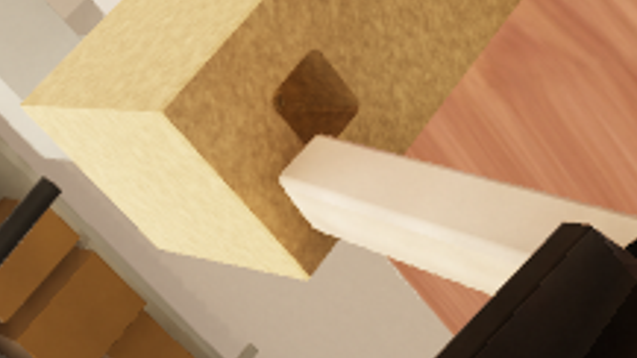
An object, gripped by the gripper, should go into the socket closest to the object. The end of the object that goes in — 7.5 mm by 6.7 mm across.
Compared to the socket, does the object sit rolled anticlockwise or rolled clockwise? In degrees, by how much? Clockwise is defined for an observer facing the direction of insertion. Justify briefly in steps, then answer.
Across its leading end, its midline runs from x=292, y=205 to x=338, y=156
Matched to the socket, that would run from x=292, y=205 to x=338, y=155
So it's rolled about 1° clockwise
Answer: clockwise, 1 degree
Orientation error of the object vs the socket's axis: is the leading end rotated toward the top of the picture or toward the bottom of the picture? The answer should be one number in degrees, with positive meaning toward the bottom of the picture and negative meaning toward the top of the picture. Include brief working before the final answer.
Leading end at x=315, y=180
20 mm back along its center line: x=447, y=226
If it were straight, that would be at x=457, y=196
The difference has a component of 30.3 px toward the bottom of the picture
At about 12.13 px/mm, that's 30.3 / 12.13 = 2.5 mm
Its back end leans asin(2.5 / 20) = 7° that way, so its leading end points toward the top of the picture
Answer: -7
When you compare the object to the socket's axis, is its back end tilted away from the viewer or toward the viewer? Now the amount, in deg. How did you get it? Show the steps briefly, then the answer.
If it were straight, the object would be seen about 36° from end-on
It's seen about 35° from end-on
Its back end leans 36 - 35 = 1° toward the viewer, so its leading end points away from the viewer
Answer: toward, 1 degree
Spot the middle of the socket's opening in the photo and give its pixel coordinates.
x=316, y=103
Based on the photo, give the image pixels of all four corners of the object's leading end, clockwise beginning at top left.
x=318, y=128, x=358, y=183, x=313, y=231, x=270, y=178
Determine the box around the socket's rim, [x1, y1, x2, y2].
[267, 44, 363, 161]
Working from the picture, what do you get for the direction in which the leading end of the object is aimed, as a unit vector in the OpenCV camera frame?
[-0.62, -0.15, 0.77]
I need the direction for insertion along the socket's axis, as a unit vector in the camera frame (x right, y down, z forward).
[-0.66, -0.03, 0.75]
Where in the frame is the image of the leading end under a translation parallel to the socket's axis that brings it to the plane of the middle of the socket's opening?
x=302, y=179
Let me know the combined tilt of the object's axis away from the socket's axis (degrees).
7 degrees
